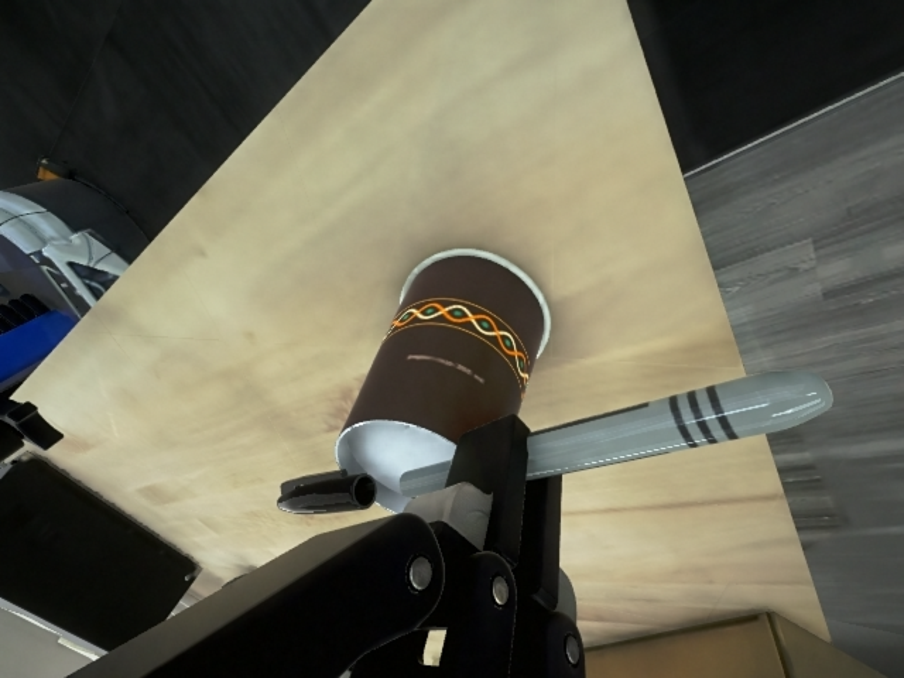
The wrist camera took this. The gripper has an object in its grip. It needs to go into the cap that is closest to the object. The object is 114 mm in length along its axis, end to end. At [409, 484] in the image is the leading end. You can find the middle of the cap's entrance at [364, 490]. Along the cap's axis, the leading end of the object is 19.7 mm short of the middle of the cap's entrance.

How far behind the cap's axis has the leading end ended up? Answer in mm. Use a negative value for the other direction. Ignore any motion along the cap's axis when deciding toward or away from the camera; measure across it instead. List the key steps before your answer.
Leading end at [409, 484], cap at [364, 490]
Gap along the axis ≈ 19.7 mm
Pushed straight in, it lands at [369, 489]
Its miss has a component of 4.5 px away from the viewer
Scale that way ≈ 1.96 px/mm
Offset = 4.5 / 1.96 = 2.3 mm
Answer: 2.3
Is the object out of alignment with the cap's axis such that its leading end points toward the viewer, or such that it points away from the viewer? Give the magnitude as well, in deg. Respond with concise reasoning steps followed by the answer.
Leading end at [409, 484]
50 mm back along its center line: [525, 457]
If it were straight, that would be at [541, 465]
The difference has a component of 11.2 px toward the viewer
At about 1.34 px/mm, that's 11.2 / 1.34 = 8.4 mm
Its rear end leans asin(8.4 / 50) = 10° that way, so its leading end points away from the viewer
Answer: away, 10 degrees
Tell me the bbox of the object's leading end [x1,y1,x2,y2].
[399, 471, 418, 497]
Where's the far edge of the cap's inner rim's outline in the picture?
[374, 489]
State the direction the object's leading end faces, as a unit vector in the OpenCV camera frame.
[-0.71, 0.38, 0.59]
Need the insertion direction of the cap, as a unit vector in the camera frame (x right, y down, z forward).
[-0.82, 0.30, 0.48]
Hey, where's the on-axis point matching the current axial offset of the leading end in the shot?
[405, 485]
